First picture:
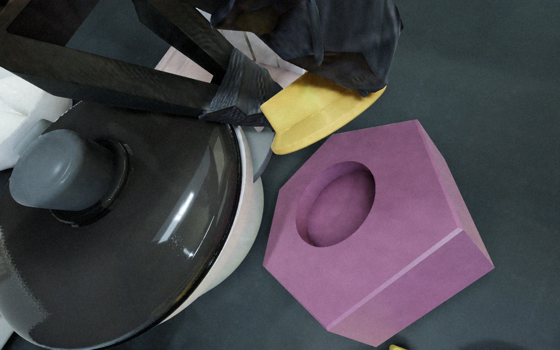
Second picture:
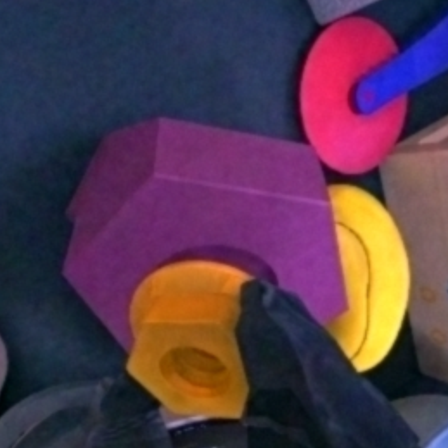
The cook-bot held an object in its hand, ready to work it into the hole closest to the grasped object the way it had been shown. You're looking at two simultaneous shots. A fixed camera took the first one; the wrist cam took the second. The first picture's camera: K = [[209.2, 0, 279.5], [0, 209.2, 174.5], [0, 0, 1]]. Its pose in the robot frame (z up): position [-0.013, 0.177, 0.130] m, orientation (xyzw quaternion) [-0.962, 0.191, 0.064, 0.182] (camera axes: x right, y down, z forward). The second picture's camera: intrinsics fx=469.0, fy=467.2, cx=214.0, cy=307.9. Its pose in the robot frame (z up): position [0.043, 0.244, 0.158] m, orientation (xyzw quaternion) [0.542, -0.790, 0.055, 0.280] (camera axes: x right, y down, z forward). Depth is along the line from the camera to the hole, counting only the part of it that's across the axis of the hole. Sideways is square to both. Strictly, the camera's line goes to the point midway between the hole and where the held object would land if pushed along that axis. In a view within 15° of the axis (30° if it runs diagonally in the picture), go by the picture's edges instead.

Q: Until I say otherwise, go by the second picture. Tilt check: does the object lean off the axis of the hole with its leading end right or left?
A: Right
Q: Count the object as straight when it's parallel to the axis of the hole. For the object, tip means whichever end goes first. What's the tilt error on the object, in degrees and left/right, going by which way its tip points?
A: 15° right
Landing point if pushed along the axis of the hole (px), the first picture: (375, 171)
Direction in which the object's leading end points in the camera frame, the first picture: [0.56, 0.77, 0.30]
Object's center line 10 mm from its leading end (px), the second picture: (198, 363)
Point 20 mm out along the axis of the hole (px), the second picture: (214, 353)
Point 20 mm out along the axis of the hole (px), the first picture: (293, 172)
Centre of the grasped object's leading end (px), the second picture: (211, 329)
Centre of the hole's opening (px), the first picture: (329, 200)
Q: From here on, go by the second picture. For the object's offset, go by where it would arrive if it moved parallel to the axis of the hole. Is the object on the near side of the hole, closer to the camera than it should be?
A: Yes
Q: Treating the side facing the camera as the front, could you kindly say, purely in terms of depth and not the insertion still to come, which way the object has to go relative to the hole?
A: Toward the back
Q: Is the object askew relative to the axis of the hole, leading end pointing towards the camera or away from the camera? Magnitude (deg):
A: Away, 11°
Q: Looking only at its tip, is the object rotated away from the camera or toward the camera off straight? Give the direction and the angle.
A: Away from the camera, 11°
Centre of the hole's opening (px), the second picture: (213, 293)
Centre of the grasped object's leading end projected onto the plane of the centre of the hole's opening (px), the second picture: (209, 240)
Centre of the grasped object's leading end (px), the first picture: (324, 118)
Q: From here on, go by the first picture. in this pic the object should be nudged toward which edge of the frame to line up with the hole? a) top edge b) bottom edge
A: b
